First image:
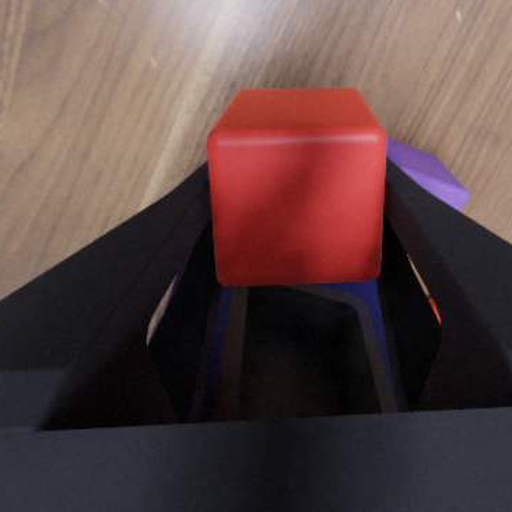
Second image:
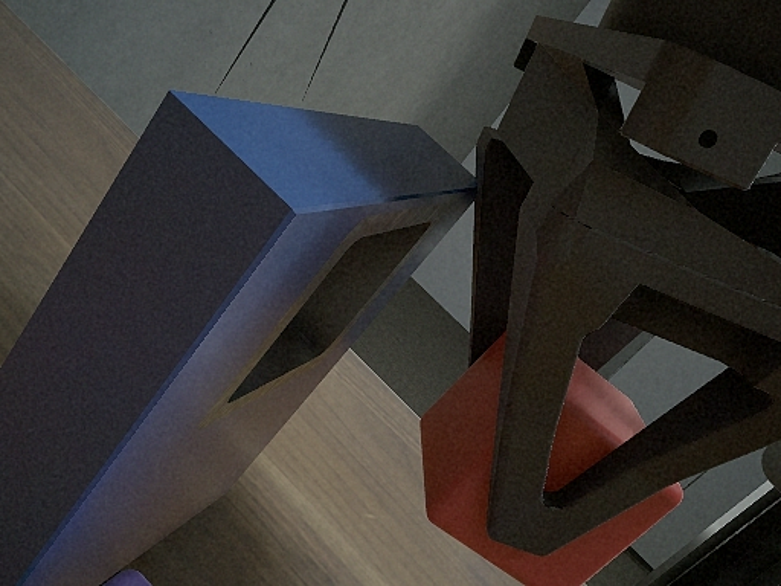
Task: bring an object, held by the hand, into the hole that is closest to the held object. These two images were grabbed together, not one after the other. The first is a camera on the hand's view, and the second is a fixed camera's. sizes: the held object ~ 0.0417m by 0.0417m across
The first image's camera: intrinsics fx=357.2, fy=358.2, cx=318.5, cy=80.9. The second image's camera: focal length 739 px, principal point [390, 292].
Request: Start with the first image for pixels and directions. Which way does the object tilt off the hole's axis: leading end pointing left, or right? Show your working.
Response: Leading end at [299, 235]
30 mm back along its center line: [298, 143]
If it were straight, that would be at [342, 152]
The difference has a component of 40.6 px left
At about 3.46 px/mm, that's 40.6 / 3.46 = 11.7 mm
Its back end leans asin(11.7 / 30) = 23° that way, so its leading end points right
=> Right
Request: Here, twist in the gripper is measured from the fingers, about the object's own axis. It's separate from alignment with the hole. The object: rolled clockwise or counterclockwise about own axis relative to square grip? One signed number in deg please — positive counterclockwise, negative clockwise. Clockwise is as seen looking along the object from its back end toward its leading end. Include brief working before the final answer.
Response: Across its leading end, its midline runs from [232, 237] to [365, 233]
Square in the fingers, that would run from [232, 237] to [365, 233]
So it's rolled about 0°
=> 0
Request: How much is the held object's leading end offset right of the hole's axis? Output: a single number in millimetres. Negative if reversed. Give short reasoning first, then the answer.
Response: Leading end at [299, 235], hole at [309, 349]
Gap along the axis ≈ 36.7 mm
Pushed straight in, it lands at [253, 326]
Its miss has a component of 61.6 px left
Scale that way ≈ 3.19 px/mm
Offset = 61.6 / 3.19 = 19.3 mm
=> -19.3
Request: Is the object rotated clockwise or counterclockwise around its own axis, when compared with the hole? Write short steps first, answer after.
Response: Across its leading end, its midline runs from [232, 237] to [365, 233]
Matched to the hole, that would run from [231, 240] to [364, 230]
So it's rolled about 4° clockwise
=> Clockwise
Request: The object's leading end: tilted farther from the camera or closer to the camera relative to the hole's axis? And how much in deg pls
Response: Farther, 9°
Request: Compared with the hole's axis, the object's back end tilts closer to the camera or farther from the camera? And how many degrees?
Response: Closer, 9°
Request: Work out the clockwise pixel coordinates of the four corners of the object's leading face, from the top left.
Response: [242, 200], [355, 197], [379, 285], [217, 291]
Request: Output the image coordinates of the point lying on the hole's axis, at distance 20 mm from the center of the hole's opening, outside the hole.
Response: [336, 302]
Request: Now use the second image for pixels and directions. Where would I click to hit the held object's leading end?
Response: [474, 407]
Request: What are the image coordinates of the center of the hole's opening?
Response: [336, 306]
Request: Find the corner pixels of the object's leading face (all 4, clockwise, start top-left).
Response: [520, 311], [552, 394], [422, 519], [415, 418]
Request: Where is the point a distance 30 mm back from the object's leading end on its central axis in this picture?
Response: [565, 474]
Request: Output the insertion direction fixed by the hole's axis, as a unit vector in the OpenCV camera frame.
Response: [-0.71, -0.68, 0.16]
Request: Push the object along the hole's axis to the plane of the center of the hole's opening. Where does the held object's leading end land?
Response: [364, 301]
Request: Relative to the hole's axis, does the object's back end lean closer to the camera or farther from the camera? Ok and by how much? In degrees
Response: Farther, 24°
